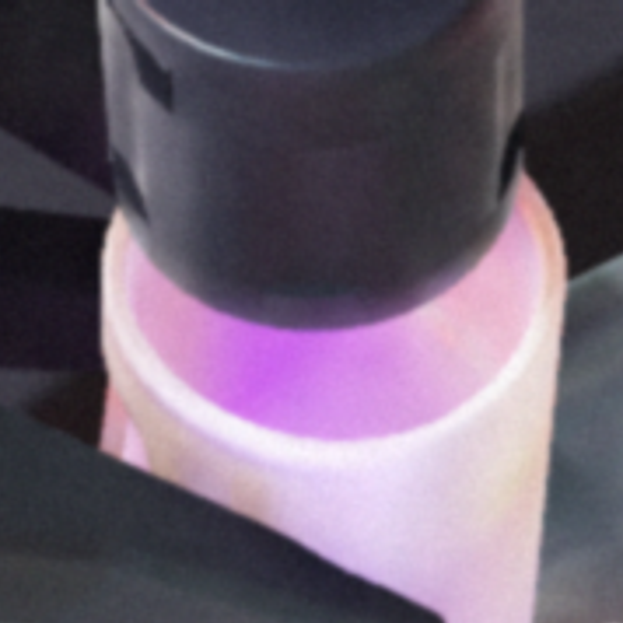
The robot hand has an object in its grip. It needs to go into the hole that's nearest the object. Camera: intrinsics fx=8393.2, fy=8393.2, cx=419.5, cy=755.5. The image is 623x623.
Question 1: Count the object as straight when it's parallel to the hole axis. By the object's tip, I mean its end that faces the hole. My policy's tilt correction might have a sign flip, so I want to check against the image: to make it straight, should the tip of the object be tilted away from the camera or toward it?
The tip should be tilted toward the camera.
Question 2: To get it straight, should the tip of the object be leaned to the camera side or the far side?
Lean it 3° to the camera side.
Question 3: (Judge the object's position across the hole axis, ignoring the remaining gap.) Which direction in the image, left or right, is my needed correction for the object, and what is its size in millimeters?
Right, 1.5 mm
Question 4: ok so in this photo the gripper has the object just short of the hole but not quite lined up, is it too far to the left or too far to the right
too far to the left
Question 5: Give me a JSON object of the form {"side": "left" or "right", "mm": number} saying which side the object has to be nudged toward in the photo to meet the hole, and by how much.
{"side": "right", "mm": 1.5}
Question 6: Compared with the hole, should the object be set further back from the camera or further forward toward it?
Further forward
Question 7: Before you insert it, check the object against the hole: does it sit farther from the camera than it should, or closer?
Farther
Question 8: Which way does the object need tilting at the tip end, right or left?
Left
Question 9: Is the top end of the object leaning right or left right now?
Left
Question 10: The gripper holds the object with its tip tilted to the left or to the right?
The tip is tilted to the right.
